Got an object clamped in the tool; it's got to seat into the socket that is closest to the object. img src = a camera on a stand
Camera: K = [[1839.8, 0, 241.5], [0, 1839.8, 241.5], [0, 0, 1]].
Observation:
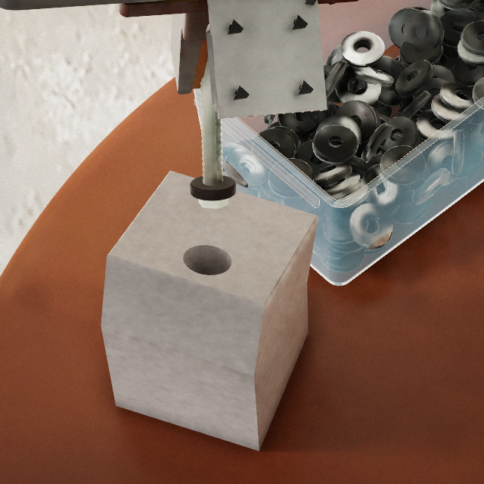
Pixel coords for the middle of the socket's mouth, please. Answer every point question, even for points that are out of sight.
(207, 259)
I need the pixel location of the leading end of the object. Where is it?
(213, 204)
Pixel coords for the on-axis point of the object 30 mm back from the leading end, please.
(211, 108)
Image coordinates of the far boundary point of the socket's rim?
(209, 245)
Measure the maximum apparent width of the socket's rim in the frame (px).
49 px
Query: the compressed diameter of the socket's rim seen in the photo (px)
30 px
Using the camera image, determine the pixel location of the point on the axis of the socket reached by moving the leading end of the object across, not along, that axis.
(216, 188)
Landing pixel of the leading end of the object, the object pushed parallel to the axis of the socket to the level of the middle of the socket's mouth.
(204, 275)
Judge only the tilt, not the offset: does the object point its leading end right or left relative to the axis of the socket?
Right
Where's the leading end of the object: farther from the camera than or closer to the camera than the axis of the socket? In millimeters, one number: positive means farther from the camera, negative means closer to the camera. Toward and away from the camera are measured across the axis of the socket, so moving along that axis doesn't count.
-8.2
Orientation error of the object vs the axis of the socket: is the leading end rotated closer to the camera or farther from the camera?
Closer
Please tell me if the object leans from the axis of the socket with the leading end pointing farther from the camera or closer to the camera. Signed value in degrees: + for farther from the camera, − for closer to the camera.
-14
